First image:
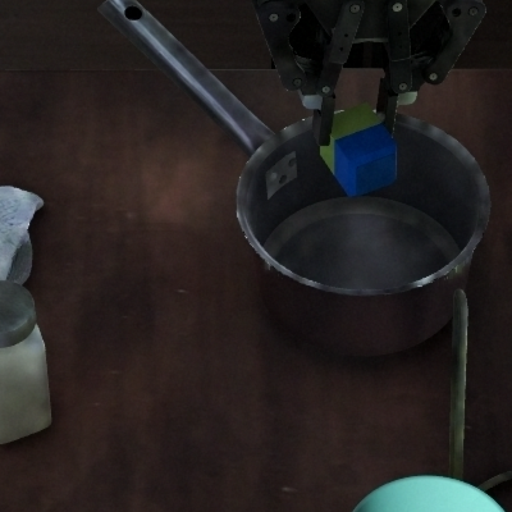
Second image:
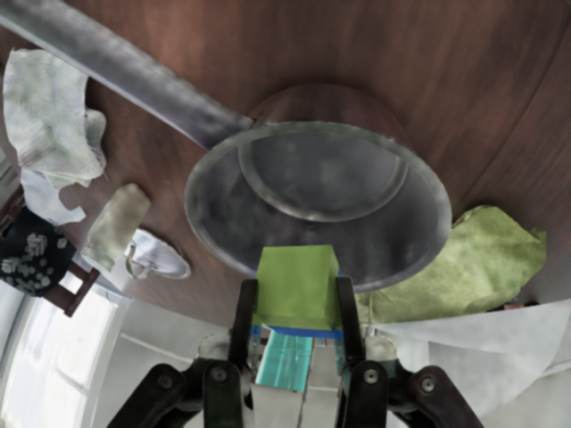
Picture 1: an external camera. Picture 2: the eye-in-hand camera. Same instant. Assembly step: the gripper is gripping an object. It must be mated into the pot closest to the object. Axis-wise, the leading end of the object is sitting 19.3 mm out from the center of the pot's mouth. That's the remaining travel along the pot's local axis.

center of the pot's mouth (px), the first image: (362, 199)
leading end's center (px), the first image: (358, 168)
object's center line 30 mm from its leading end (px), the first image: (358, 134)
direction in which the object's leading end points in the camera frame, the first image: [0.09, 0.67, 0.73]
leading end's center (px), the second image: (308, 267)
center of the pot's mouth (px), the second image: (313, 244)
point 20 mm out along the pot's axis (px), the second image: (309, 275)
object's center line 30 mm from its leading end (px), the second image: (298, 324)
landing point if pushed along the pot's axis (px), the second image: (312, 235)
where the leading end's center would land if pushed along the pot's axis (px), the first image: (358, 189)

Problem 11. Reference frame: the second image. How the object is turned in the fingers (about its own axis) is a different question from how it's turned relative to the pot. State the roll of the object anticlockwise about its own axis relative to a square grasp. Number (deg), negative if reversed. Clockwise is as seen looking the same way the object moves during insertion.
16

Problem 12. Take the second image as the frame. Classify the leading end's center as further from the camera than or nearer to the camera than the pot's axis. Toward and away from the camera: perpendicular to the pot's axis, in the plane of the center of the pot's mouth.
nearer

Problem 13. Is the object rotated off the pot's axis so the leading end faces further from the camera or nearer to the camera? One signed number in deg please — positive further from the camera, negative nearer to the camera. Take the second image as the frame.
-1

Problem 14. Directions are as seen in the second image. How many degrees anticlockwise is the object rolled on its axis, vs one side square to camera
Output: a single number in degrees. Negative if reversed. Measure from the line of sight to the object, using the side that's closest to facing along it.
19

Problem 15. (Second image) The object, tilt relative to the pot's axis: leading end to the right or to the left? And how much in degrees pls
right, 1 deg
